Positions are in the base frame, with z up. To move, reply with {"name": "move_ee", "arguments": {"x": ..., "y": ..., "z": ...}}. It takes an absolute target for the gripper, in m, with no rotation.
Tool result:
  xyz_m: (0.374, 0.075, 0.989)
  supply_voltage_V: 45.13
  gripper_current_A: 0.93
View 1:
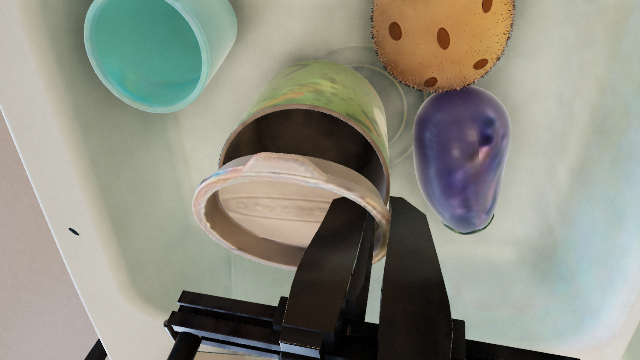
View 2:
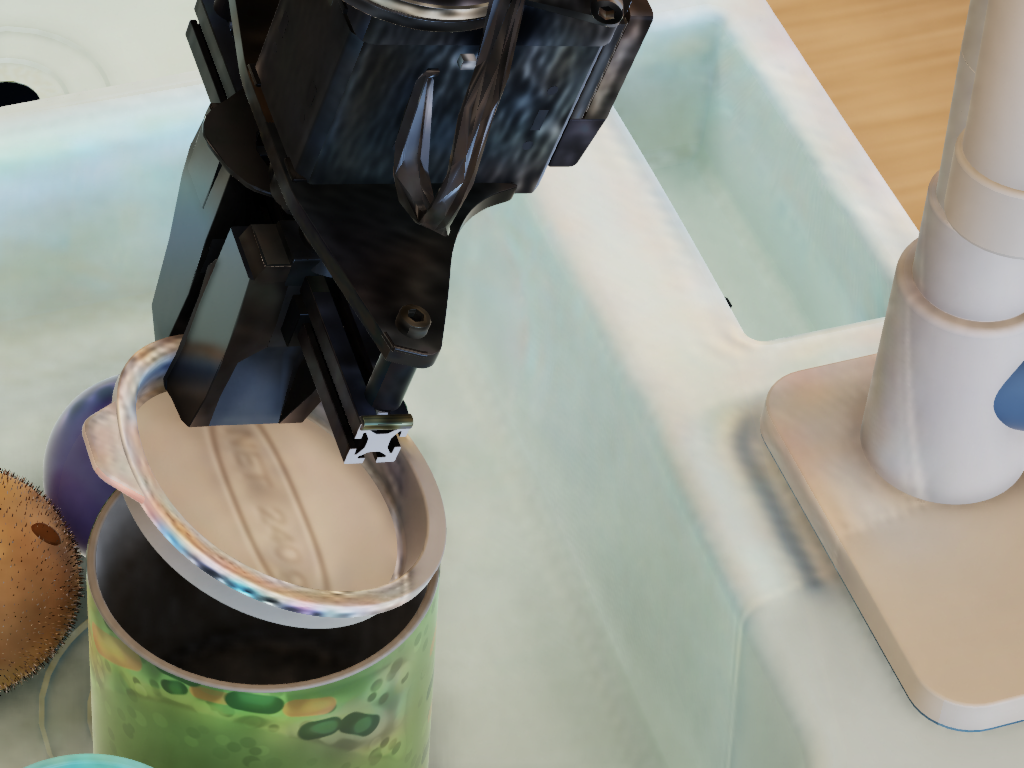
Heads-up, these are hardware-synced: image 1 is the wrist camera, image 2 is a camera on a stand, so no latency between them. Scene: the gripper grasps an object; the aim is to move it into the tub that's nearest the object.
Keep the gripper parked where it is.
{"name": "move_ee", "arguments": {"x": 0.374, "y": 0.075, "z": 0.989}}
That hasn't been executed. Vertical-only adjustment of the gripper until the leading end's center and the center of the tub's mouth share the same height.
{"name": "move_ee", "arguments": {"x": 0.374, "y": 0.075, "z": 0.975}}
